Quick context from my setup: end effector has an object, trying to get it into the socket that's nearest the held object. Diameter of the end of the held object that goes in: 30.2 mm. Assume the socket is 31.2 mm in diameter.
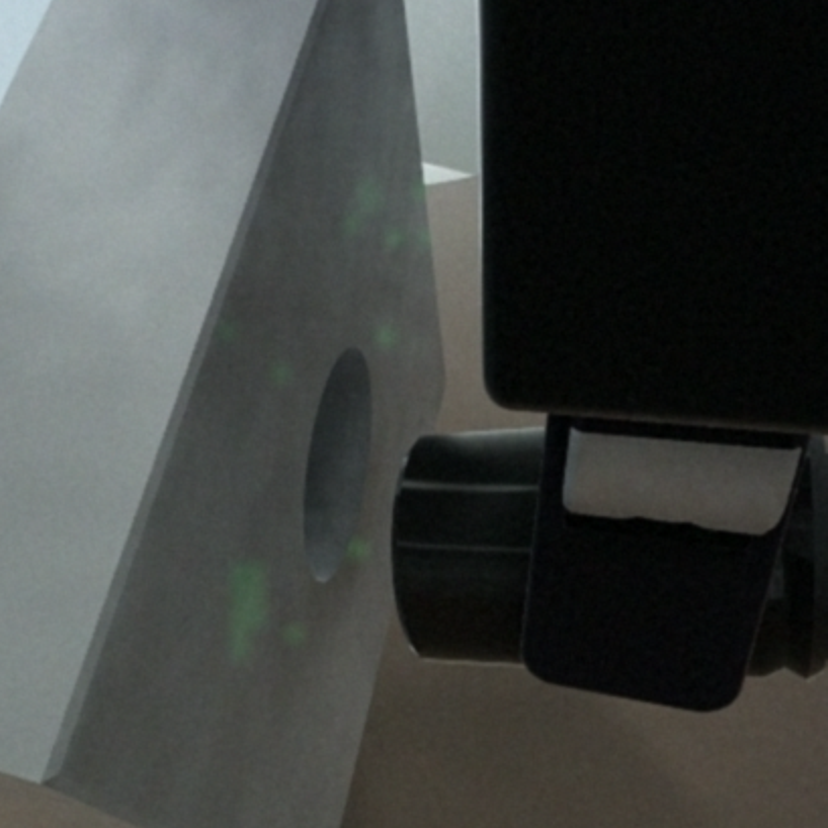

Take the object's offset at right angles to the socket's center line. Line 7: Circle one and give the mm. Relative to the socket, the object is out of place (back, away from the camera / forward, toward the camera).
Back, away from the camera, 6 mm

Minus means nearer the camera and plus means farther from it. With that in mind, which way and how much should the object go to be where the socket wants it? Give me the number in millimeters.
-6 mm

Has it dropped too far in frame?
Yes

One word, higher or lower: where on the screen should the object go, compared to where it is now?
higher

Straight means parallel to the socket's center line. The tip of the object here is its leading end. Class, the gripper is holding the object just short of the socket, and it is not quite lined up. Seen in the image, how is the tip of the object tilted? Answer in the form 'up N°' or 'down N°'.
down 9°

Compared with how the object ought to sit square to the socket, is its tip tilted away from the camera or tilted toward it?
Away from the camera
